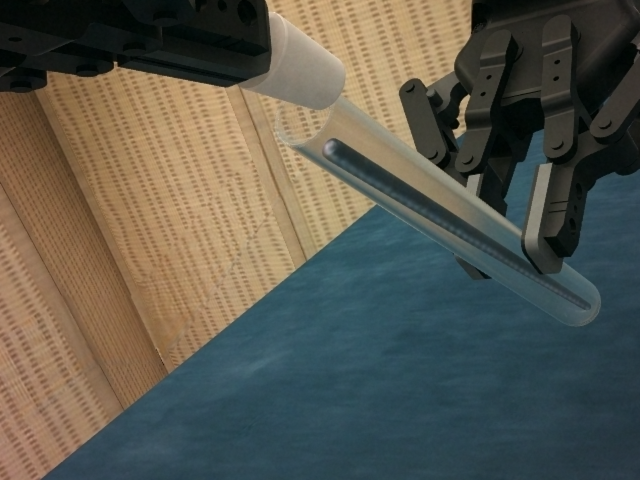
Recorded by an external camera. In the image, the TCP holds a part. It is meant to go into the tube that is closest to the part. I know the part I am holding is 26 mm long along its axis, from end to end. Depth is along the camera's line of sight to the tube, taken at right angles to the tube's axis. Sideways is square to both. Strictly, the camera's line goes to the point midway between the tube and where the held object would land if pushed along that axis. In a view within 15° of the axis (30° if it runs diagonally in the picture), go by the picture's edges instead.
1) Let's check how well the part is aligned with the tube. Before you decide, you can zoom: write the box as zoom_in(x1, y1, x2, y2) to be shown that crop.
zoom_in(220, 0, 440, 220)
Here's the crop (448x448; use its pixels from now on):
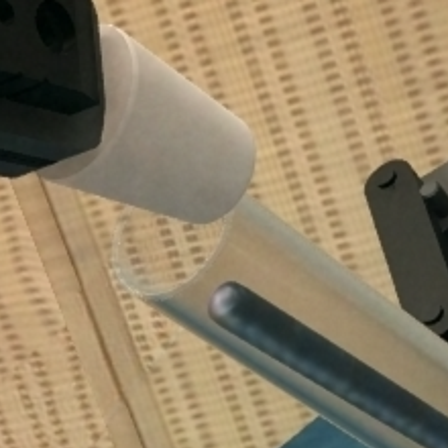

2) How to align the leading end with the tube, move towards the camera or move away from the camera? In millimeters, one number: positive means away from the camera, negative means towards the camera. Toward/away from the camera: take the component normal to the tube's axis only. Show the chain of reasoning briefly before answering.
Leading end at (216, 172), tube at (168, 228)
Gap along the axis ≈ 5.4 mm
Pushed straight in, it lands at (240, 190)
Its miss has a component of 34.9 px towards the camera
Scale that way ≈ 4.98 px/mm
Offset = 34.9 / 4.98 = 7.0 mm
=> 7.0

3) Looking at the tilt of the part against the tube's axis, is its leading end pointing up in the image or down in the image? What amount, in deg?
Up, 8 degrees

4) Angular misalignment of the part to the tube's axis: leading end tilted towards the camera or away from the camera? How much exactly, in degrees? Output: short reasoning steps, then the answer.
Leading end at (216, 172)
20 mm back along its center line: (109, 118)
If it were straight, that would be at (124, 100)
The difference has a component of 3.2 px away from the camera
At about 5.05 px/mm, that's 3.2 / 5.05 = 0.6 mm
Its rear end leans asin(0.6 / 20) = 2° that way, so its leading end points towards the camera
=> Towards, 2 degrees

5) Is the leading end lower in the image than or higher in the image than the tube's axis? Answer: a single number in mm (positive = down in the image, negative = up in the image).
-10.0

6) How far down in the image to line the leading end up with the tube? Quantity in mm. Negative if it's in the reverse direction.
10.0

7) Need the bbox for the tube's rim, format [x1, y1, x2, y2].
[116, 168, 223, 290]

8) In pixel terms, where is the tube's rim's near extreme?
(205, 257)

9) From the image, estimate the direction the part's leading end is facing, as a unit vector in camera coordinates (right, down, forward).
[0.69, 0.23, 0.69]

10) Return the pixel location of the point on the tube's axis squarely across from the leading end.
(145, 211)
